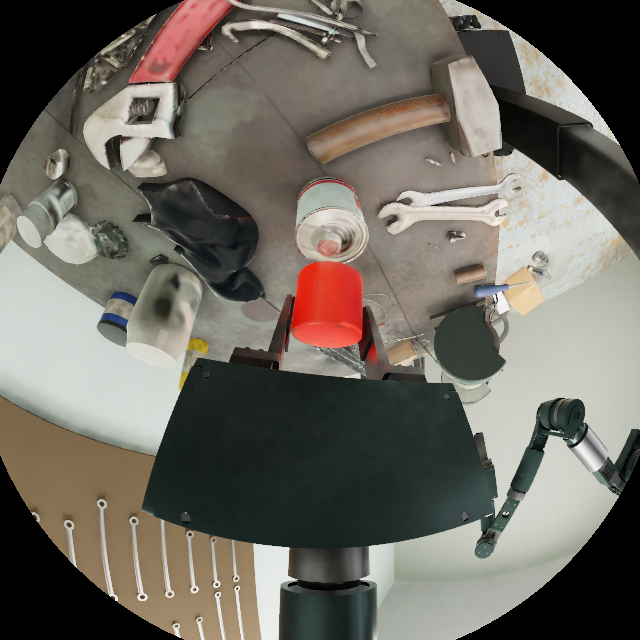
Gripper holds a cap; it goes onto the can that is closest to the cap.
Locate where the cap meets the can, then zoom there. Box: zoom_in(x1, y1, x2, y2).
zoom_in(240, 210, 400, 370)
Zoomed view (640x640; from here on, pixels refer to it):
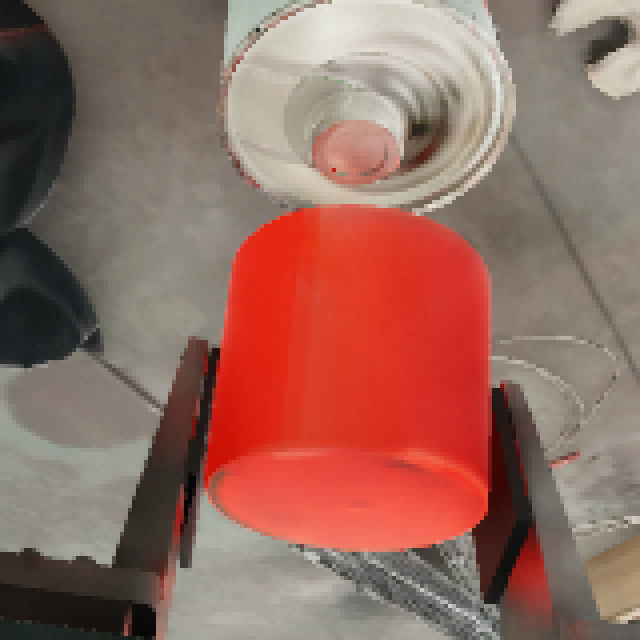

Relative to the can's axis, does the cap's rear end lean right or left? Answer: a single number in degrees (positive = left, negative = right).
6.3

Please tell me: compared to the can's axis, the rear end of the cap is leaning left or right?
Left

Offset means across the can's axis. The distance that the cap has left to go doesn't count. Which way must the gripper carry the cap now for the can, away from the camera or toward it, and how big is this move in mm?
Toward the camera, 12.2 mm.

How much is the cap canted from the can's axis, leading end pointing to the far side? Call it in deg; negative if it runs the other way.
-7.8

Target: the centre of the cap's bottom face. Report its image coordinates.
(360, 286)

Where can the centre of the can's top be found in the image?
(355, 153)

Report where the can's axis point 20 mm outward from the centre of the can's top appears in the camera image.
(360, 212)

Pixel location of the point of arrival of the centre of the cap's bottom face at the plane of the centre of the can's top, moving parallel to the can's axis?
(354, 193)
